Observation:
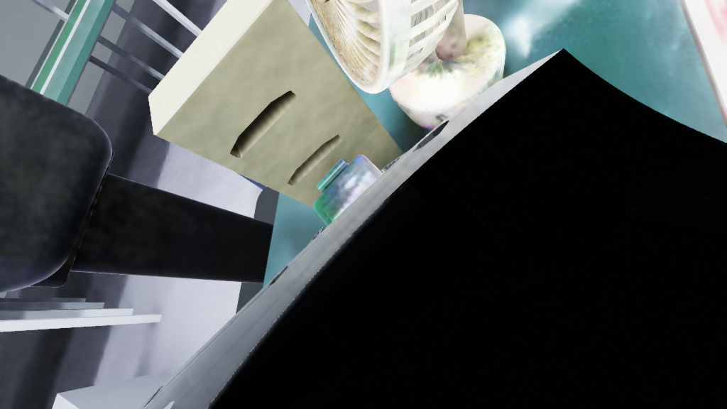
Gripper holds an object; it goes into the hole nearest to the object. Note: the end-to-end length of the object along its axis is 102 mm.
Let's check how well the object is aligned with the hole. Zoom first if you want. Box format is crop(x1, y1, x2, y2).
crop(260, 100, 380, 220)
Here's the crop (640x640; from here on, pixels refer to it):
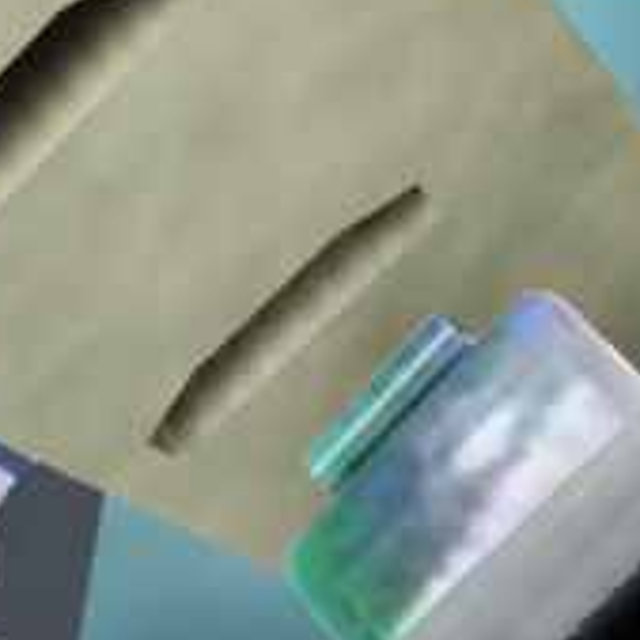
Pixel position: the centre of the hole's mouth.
(286, 322)
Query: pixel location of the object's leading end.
(375, 385)
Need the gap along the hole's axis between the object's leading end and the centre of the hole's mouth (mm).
16.5 mm
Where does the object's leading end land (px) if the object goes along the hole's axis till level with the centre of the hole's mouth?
(325, 307)
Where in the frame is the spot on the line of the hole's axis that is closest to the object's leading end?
(335, 401)
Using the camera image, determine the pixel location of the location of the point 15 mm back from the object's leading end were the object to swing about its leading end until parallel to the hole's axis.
(425, 462)
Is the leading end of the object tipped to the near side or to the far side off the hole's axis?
near side
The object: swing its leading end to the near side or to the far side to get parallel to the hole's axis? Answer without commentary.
far side
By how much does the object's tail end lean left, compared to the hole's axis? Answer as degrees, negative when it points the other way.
-6.5
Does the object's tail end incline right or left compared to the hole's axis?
right
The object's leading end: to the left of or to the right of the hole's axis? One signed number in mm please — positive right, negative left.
5.5
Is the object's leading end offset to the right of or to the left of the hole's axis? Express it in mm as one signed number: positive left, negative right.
-5.5
